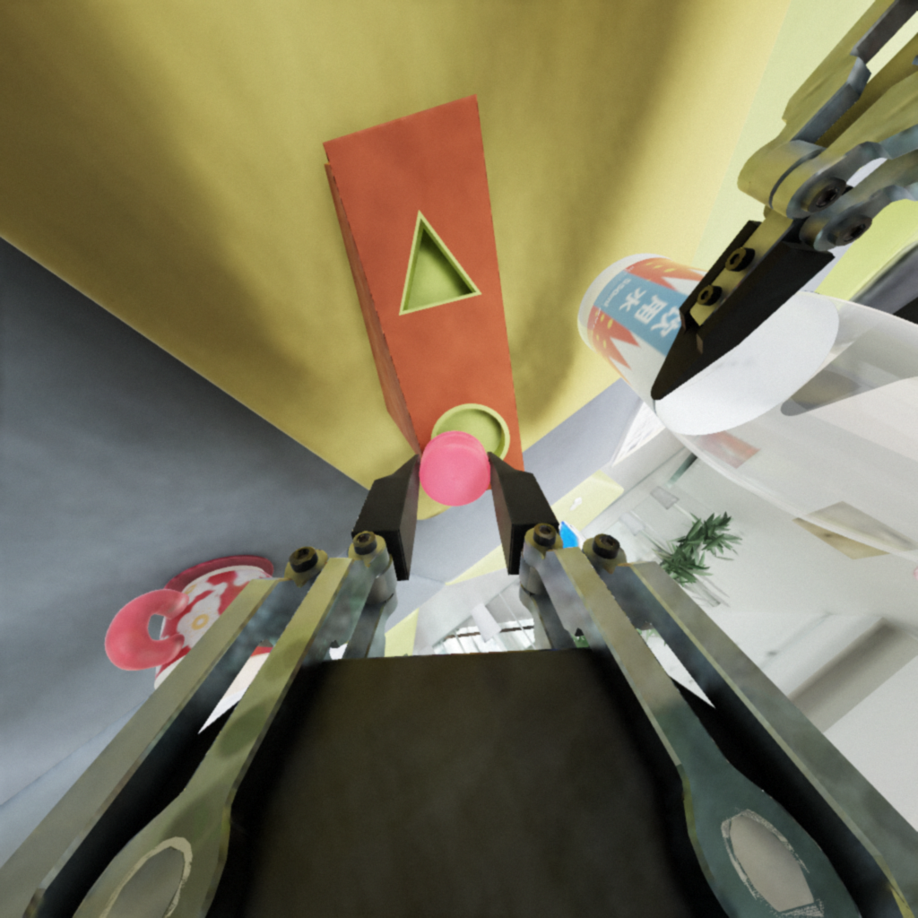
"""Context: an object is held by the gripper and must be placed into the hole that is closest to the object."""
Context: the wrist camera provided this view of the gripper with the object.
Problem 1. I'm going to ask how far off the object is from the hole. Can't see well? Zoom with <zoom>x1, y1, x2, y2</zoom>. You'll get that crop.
<zoom>360, 390, 520, 550</zoom>
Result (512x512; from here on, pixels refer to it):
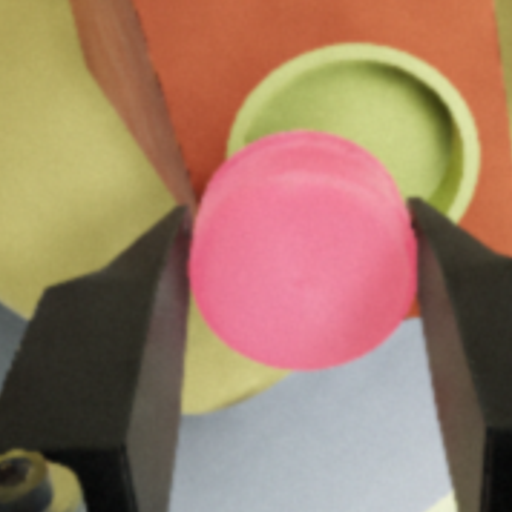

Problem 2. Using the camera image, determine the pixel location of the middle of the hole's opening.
[353, 167]

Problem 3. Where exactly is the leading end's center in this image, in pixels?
[302, 225]

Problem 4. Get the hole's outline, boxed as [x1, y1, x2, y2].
[241, 59, 464, 264]

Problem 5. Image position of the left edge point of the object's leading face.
[200, 234]

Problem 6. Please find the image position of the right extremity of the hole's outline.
[464, 158]

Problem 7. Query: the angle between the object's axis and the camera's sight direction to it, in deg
27°

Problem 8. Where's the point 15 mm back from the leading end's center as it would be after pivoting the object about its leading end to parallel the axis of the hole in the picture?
[303, 274]

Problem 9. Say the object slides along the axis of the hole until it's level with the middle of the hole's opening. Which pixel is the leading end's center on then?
[301, 207]

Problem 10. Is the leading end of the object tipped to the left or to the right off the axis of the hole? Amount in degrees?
Left, 1°

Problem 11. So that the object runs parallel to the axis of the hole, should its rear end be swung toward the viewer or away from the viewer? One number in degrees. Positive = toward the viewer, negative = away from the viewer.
0

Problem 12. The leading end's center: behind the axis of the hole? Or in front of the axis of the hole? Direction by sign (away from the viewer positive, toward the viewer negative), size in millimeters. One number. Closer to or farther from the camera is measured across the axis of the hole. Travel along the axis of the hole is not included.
6.2

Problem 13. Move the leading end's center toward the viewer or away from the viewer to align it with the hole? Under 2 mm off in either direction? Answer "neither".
Toward

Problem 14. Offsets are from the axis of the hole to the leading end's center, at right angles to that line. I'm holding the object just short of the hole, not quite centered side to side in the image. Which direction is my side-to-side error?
Leftward.

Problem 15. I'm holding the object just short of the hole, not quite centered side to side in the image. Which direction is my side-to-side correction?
Rightward.
